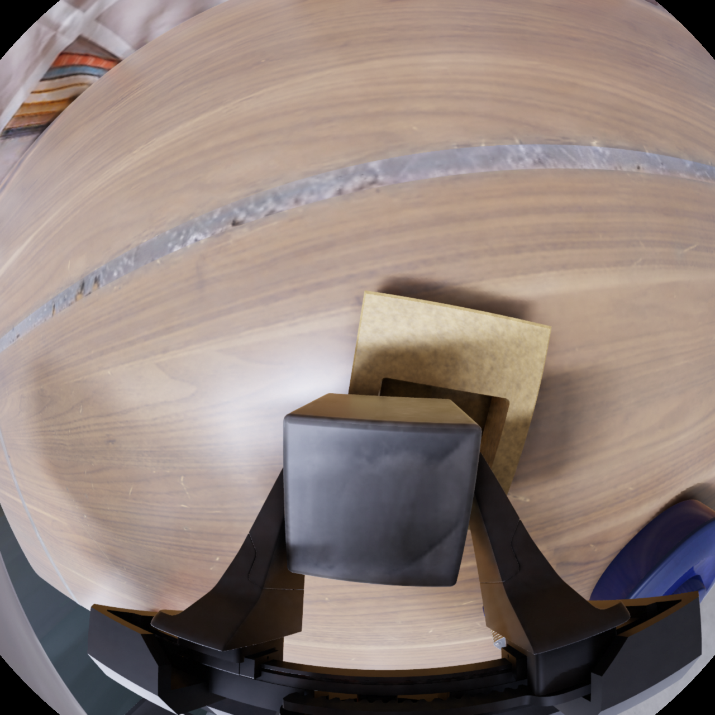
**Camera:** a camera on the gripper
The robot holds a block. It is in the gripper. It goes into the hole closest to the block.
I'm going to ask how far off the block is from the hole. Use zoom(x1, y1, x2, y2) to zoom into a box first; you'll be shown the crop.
zoom(130, 240, 570, 680)
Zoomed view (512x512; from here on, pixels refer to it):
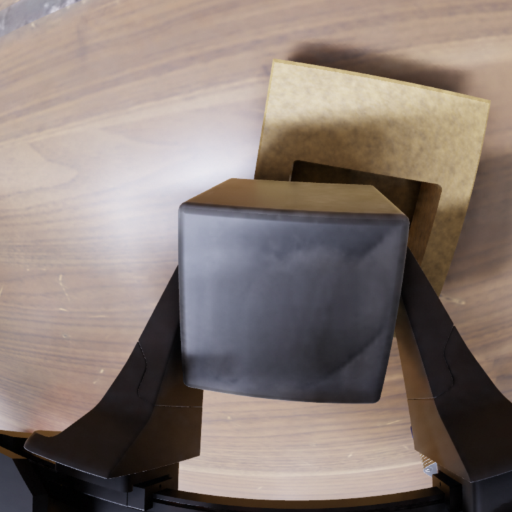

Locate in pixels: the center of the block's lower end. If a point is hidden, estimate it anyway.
[297, 252]

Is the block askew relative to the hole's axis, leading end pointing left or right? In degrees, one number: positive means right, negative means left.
-1

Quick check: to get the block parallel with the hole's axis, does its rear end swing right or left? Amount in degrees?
Left, 1°

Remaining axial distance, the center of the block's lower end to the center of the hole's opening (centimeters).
0.37 cm

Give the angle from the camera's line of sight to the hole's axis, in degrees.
24°

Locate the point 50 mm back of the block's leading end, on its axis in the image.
[286, 313]

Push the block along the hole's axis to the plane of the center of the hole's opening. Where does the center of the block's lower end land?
[297, 248]

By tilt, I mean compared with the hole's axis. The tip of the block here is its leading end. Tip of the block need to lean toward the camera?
Yes

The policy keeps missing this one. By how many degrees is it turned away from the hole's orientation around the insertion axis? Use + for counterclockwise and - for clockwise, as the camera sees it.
8°

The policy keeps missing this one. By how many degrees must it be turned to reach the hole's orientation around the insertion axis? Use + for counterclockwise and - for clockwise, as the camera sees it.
-8°

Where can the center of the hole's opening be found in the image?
[353, 245]

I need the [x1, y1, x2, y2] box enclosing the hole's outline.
[267, 159, 443, 316]

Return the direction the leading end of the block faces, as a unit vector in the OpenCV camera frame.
[0.13, -0.01, 0.99]

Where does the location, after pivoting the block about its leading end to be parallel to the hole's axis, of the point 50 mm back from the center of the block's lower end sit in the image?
[285, 331]

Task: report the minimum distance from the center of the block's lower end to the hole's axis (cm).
2.14 cm
